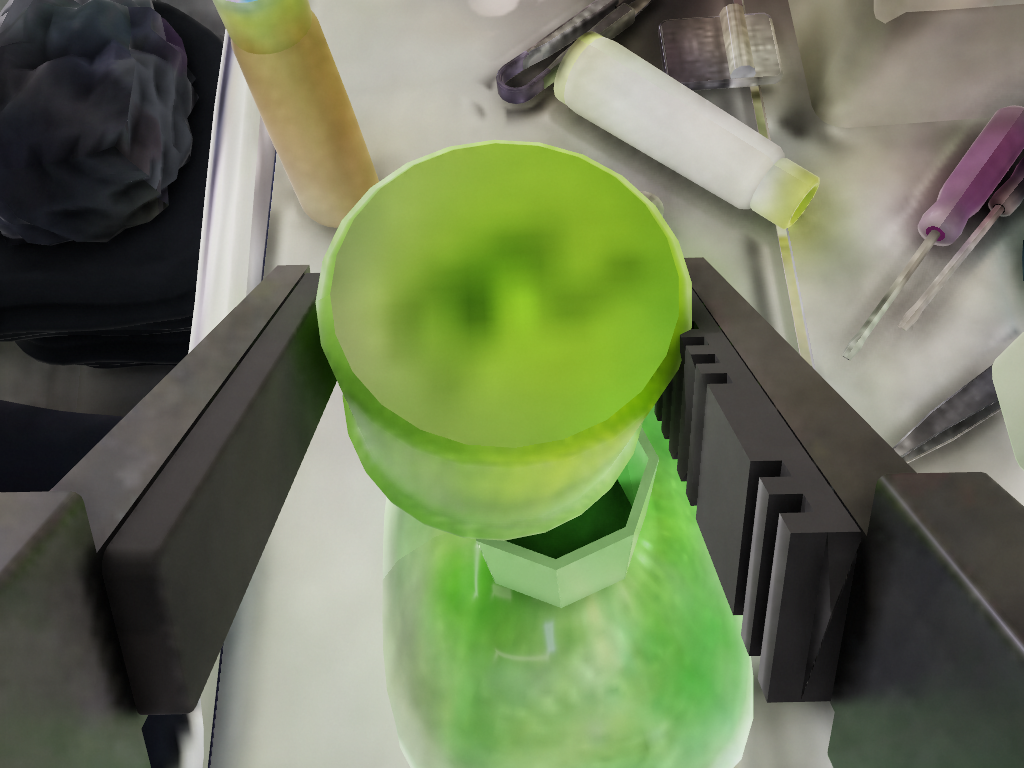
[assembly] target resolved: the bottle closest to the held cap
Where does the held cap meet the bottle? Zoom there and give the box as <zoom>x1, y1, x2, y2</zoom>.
<zoom>200, 140, 790, 730</zoom>
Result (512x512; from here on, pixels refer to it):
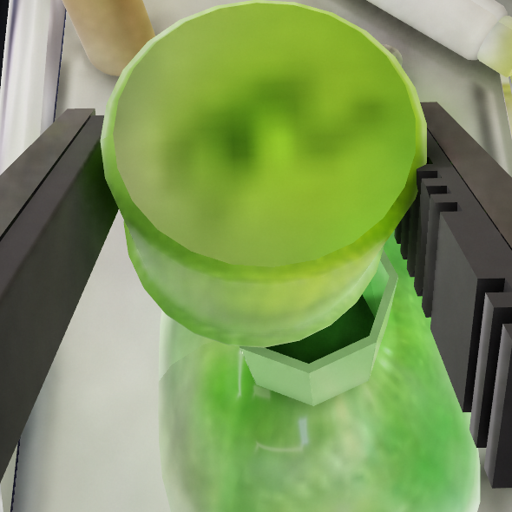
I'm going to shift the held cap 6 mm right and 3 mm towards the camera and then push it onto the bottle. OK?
No. Swing the held cap's back end 3° left and 4° away from the camera, pivoting on its lower end. Then make that move, and slide it straight on.
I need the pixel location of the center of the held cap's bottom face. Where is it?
[255, 221]
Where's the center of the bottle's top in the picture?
[305, 279]
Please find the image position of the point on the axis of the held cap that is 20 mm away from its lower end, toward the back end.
[251, 163]
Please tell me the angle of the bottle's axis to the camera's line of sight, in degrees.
19
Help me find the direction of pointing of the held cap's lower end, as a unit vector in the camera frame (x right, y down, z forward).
[0.00, 0.36, 0.93]
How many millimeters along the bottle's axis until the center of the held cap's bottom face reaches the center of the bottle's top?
20 mm
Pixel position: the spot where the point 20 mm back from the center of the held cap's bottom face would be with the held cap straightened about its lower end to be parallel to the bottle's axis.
[240, 154]
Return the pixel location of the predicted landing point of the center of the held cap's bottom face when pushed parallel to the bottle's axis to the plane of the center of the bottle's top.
[265, 268]
